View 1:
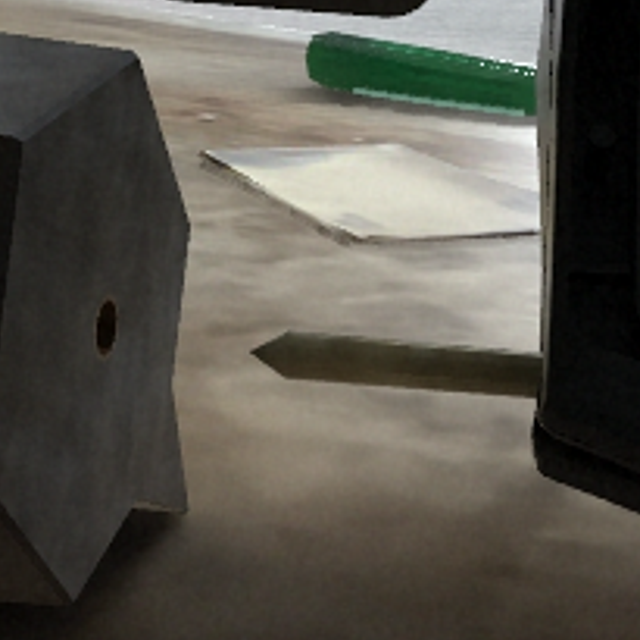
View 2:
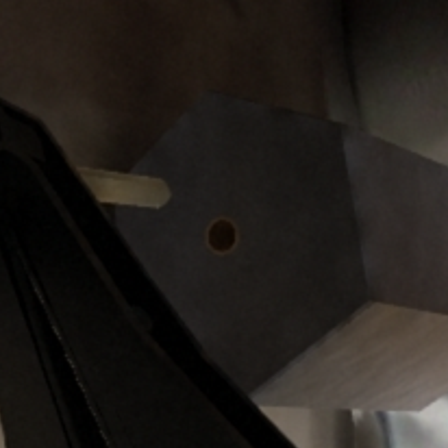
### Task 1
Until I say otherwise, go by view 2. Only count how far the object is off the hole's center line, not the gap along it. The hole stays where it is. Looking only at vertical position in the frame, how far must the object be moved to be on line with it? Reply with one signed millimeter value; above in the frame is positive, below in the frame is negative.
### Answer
-3.9 mm
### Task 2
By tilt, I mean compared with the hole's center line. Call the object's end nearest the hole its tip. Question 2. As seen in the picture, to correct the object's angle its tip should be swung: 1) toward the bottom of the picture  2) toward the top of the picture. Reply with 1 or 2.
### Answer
1
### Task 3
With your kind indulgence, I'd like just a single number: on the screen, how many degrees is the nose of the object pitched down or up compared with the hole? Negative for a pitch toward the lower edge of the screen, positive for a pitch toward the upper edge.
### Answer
+5°
